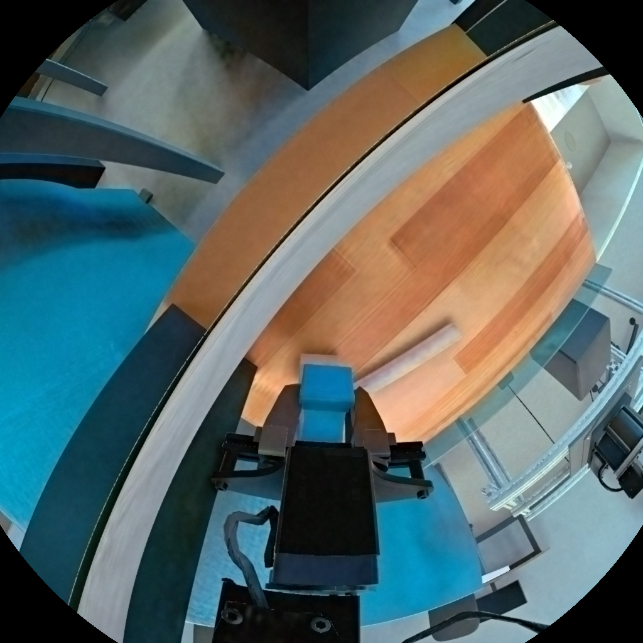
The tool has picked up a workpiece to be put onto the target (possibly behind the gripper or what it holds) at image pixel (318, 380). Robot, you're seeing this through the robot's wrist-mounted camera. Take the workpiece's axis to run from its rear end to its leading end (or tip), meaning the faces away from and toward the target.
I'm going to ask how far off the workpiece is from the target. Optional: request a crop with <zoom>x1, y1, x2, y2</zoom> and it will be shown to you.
<zoom>280, 340, 400, 460</zoom>
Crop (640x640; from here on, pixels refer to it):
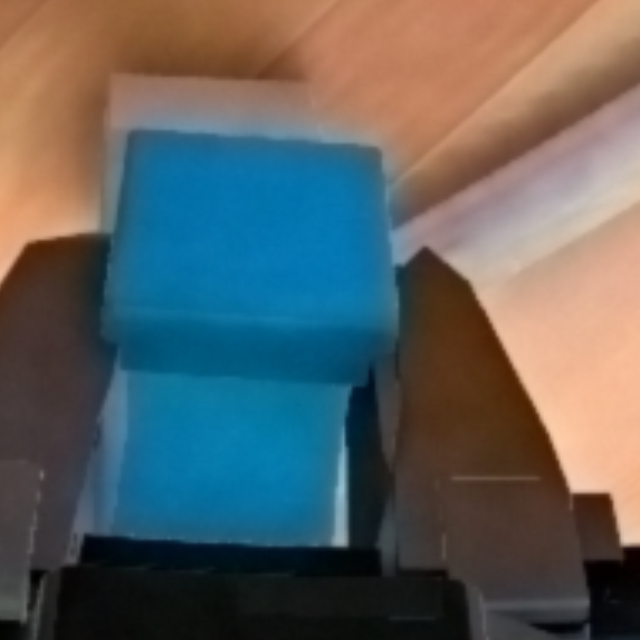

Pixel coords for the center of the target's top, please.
[206, 218]

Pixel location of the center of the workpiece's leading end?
[234, 315]

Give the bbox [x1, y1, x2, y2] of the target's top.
[98, 126, 322, 300]

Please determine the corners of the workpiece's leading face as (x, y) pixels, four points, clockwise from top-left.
[127, 119], [383, 139], [319, 466], [112, 452]

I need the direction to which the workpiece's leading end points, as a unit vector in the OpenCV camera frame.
[0.03, -0.48, 0.88]

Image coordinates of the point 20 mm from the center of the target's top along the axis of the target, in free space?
[215, 310]

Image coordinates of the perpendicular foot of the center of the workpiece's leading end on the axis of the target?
[217, 327]

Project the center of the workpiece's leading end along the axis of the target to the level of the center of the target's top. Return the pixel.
[221, 207]

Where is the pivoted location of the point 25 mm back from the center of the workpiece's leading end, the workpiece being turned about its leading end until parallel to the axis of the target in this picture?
[250, 457]

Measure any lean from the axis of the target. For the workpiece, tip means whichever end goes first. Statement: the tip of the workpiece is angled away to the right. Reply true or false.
true

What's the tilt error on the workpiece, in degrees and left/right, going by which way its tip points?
5.8° right

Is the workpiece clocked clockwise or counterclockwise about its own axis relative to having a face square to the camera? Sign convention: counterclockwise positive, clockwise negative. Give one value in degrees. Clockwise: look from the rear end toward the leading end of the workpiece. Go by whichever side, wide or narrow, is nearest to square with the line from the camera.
-3.5

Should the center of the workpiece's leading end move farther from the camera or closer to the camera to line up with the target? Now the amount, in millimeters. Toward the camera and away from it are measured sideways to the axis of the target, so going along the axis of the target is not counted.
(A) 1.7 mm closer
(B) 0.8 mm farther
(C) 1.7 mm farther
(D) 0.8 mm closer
C

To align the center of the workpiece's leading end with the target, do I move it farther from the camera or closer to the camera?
farther

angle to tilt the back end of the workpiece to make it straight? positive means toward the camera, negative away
+4.6°
